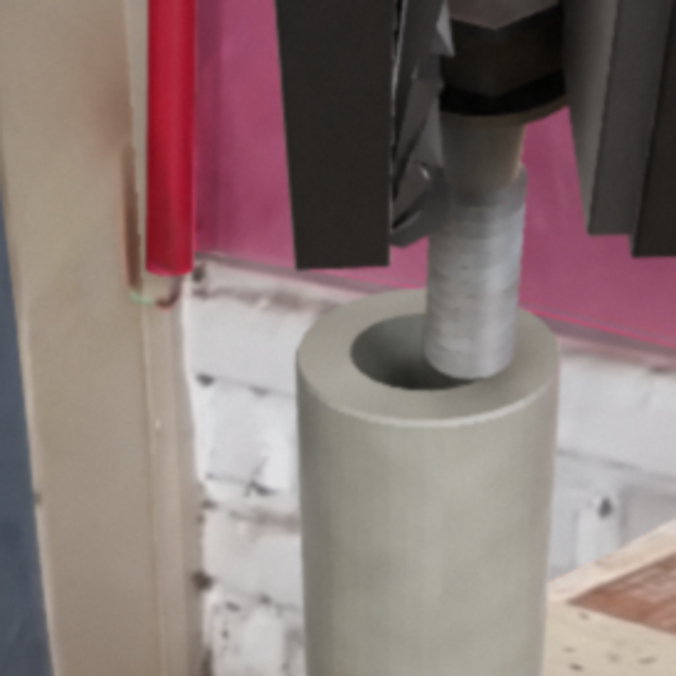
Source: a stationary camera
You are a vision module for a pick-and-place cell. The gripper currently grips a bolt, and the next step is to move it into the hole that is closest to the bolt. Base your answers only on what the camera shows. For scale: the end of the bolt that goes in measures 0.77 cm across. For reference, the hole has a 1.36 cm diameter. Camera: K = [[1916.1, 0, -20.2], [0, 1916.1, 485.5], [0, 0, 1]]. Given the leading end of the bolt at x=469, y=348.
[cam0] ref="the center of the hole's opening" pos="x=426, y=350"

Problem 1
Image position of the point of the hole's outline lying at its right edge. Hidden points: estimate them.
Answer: x=504, y=350
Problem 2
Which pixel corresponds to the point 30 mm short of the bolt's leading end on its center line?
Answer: x=485, y=66
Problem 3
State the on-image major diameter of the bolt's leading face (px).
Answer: 91 px
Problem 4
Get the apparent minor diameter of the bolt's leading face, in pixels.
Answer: 61 px
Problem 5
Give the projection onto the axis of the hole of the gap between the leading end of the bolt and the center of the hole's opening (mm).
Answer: 2 mm
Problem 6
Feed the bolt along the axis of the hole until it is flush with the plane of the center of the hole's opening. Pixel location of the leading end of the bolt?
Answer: x=468, y=366
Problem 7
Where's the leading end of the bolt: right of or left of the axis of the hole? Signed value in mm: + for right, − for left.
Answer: 4
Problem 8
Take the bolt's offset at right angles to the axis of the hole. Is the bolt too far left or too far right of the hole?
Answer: right
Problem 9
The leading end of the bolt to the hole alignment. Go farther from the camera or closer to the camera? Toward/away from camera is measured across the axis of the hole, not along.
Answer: farther
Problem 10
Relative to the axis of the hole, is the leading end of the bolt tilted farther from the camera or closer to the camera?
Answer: farther
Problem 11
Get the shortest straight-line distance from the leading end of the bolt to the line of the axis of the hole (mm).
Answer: 5 mm
